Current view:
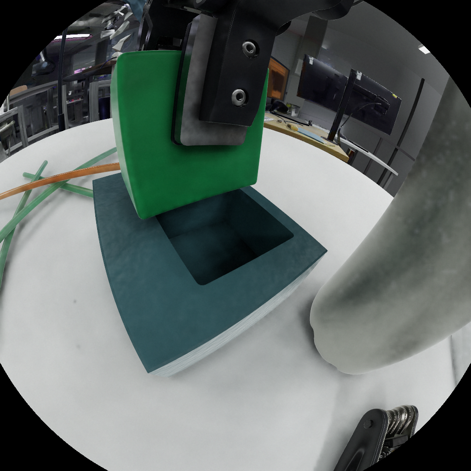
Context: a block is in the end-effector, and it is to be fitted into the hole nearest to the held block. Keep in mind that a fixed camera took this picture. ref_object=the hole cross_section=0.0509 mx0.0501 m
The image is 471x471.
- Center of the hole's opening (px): (220, 217)
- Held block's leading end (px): (181, 178)
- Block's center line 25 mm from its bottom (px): (177, 124)
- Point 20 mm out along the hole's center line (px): (228, 177)
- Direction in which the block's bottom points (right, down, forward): [-0.06, 0.76, 0.65]
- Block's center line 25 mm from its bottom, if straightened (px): (185, 125)
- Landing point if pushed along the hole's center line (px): (180, 197)
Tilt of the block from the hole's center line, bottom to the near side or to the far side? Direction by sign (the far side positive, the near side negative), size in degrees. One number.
-4.5
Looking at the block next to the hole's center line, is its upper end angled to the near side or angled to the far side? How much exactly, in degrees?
4.5° to the far side
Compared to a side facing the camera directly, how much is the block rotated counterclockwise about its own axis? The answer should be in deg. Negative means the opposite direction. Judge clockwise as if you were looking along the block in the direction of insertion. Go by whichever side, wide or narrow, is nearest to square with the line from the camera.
21.0
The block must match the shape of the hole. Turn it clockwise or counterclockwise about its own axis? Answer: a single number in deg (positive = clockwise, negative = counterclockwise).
-1.1
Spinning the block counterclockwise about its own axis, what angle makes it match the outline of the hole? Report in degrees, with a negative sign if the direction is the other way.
1.1
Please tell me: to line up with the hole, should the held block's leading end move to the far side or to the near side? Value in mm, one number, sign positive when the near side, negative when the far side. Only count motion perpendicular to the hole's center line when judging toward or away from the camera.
13.2
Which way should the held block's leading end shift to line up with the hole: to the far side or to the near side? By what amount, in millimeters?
13.2 mm to the near side
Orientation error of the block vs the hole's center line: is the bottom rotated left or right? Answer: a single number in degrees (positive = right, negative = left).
8.0
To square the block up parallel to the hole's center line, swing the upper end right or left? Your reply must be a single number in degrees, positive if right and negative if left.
8.0
